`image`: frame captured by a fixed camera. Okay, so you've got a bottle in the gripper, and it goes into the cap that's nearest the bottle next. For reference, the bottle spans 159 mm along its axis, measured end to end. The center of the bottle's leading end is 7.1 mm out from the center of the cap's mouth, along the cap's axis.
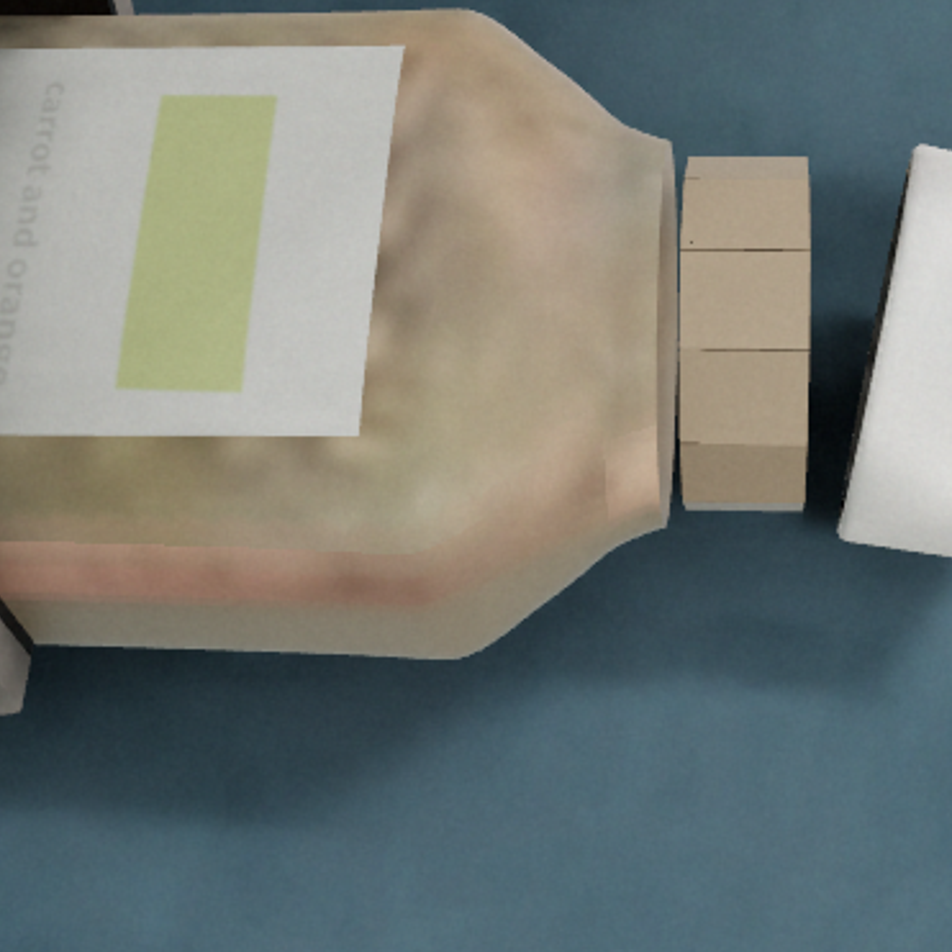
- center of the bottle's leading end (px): (804, 336)
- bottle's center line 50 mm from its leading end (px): (315, 331)
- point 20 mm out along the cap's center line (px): (686, 306)
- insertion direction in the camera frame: [0.98, 0.19, -0.09]
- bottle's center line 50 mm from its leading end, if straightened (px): (328, 244)
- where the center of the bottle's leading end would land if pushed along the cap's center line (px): (874, 349)
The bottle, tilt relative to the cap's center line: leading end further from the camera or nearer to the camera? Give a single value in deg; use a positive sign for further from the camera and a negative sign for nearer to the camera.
3
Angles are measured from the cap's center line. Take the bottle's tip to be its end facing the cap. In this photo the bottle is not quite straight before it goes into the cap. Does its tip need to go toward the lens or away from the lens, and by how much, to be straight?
Toward the lens, 3°
